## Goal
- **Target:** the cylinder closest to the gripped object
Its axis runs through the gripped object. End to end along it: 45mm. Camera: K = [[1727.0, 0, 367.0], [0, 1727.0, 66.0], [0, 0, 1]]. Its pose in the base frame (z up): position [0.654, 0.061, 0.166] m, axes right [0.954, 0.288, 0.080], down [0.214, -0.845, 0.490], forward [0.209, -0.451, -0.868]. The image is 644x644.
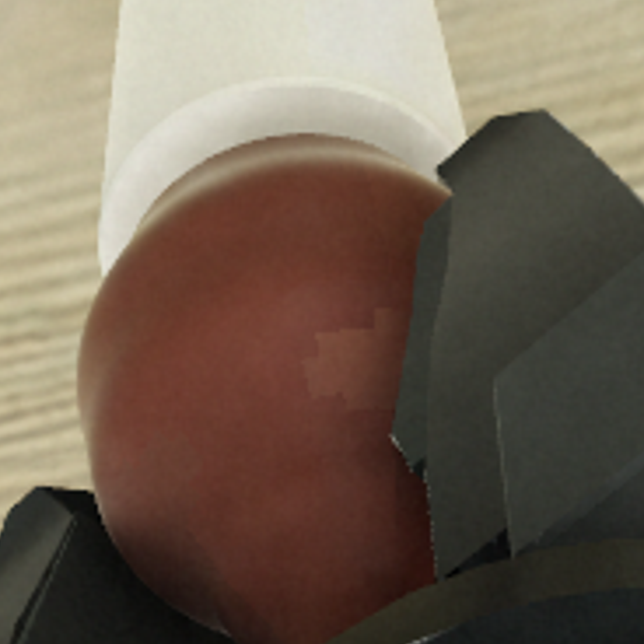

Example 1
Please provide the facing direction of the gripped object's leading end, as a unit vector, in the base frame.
[-0.09, -0.02, -1.00]
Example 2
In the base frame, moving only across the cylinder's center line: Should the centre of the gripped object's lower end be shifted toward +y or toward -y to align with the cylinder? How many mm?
+y, 1 mm
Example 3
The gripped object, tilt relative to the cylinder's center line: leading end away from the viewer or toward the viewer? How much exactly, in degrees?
Toward, 1°
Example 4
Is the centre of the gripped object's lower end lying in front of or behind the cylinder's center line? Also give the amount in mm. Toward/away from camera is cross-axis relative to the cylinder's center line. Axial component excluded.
0 mm
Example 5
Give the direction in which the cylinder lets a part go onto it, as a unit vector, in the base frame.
[0.00, 0.00, -1.00]
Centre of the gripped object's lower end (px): (291, 277)
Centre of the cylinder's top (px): (294, 252)
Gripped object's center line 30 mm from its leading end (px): (359, 577)
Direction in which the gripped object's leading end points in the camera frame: [-0.17, -0.49, 0.85]
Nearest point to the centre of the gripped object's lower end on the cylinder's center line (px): (295, 271)
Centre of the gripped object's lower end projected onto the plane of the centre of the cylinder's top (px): (290, 257)
